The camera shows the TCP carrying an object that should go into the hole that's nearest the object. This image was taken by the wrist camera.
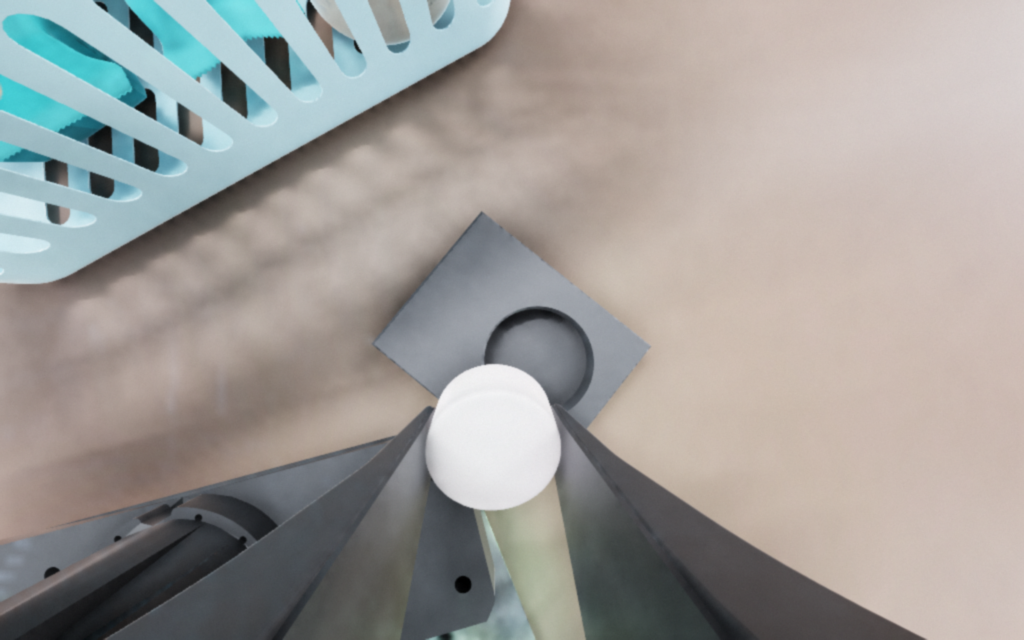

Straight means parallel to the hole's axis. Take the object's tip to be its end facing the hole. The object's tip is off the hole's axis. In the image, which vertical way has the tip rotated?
Up
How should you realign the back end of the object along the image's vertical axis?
Tilt it up
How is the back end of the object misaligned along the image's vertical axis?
Tilted down
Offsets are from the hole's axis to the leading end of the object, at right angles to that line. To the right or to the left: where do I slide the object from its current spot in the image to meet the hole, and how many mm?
To the right, 15.8 mm
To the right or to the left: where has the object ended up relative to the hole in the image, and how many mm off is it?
To the left, 15.8 mm
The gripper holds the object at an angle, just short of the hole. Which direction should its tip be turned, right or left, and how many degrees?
Right, 3 degrees
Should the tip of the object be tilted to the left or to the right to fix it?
The tip should be tilted to the right.
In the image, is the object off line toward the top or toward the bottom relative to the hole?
Toward the bottom
